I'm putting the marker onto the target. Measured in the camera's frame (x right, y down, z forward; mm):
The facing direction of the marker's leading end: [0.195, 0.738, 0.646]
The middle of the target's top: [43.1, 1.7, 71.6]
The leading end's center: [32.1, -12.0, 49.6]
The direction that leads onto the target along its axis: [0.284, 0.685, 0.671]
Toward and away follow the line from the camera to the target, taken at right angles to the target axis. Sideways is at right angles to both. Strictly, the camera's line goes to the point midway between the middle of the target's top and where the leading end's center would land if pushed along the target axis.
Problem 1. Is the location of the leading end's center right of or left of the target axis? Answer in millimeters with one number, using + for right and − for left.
-0.1
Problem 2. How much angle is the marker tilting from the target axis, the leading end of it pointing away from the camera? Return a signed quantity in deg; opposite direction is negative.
-5.2
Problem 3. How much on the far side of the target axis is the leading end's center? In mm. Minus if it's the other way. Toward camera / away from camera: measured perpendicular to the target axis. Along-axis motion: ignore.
-7.0
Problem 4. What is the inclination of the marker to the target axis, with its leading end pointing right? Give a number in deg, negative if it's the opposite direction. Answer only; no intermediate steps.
-3.1
